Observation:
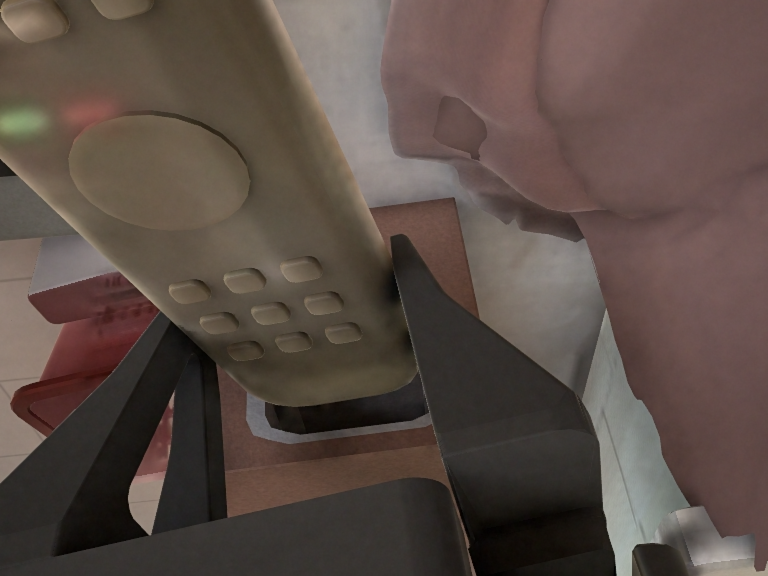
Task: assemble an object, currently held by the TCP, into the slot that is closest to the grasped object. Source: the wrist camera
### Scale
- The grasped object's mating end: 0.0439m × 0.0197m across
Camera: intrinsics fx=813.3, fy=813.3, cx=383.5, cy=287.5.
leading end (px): (348, 377)
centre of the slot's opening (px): (353, 391)
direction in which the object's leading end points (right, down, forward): [0.27, 0.51, 0.82]
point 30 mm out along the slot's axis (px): (337, 319)
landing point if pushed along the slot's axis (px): (351, 392)
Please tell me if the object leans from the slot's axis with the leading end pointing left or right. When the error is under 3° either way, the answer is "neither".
right
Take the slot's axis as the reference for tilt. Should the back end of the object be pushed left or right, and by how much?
Right, 12°
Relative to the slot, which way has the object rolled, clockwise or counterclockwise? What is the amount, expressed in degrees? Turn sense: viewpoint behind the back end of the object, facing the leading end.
clockwise, 4°
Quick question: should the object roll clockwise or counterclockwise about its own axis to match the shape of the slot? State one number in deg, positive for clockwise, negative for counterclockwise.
-4
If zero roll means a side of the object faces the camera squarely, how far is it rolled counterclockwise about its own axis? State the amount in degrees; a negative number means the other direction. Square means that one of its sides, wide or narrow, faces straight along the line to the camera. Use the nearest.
-31
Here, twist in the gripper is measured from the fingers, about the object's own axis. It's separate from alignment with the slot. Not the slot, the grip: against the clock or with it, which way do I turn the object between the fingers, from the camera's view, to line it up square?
against
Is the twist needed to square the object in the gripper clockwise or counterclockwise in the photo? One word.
counterclockwise
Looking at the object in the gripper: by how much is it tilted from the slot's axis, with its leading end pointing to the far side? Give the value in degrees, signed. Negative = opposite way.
4
